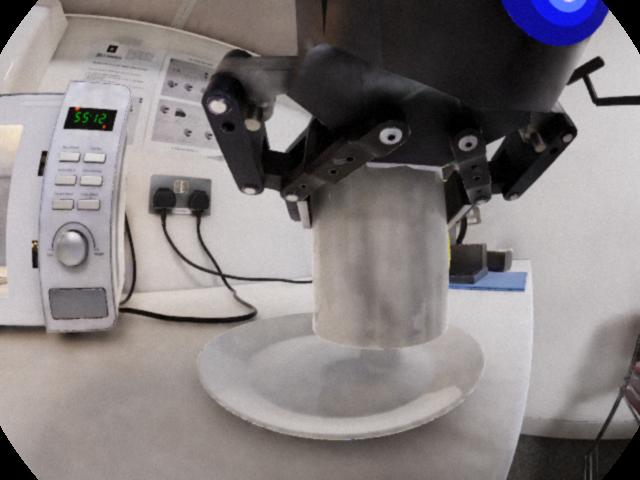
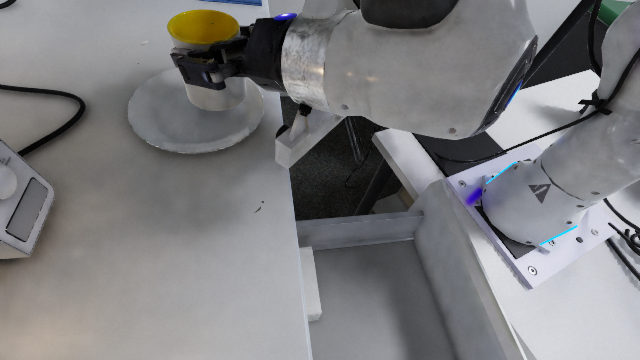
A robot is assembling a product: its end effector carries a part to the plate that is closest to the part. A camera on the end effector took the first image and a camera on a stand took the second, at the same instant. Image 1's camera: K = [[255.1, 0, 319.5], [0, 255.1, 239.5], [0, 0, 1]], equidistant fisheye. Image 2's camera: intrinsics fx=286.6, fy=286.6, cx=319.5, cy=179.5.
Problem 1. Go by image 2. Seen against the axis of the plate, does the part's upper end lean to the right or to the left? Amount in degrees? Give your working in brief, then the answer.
Leading end at (218, 92)
50 mm back along its center line: (211, 60)
If it were straight, that would be at (212, 61)
The difference has a component of 0.7 px to the left
At about 0.8 px/mm, that's 0.7 / 0.8 = 0.9 mm
Its upper end leans asin(0.9 / 50) = 1° that way, so its leading end points to the right
Answer: 1 degree left
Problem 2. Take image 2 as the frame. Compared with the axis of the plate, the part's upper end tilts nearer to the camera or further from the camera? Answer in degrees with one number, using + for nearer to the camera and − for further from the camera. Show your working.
Leading end at (218, 92)
50 mm back along its center line: (211, 60)
If it were straight, that would be at (212, 61)
The difference has a component of 0.9 px further from the camera
At about 0.47 px/mm, that's 0.9 / 0.47 = 1.9 mm
Its upper end leans asin(1.9 / 50) = 2° that way, so its leading end points nearer to the camera
Answer: -2
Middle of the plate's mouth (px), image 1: (341, 343)
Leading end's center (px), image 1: (380, 327)
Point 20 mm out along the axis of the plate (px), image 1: (340, 316)
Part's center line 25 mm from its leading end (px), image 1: (380, 286)
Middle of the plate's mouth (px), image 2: (199, 103)
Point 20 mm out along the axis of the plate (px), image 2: (196, 92)
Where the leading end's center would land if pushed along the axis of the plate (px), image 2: (219, 101)
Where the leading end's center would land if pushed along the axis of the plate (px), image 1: (379, 351)
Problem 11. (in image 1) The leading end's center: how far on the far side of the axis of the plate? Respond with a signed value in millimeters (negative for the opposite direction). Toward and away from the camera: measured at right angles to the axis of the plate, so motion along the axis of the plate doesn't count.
-13.2
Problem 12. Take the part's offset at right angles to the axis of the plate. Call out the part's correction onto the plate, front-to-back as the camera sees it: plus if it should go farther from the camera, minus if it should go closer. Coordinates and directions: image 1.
+13.2 mm
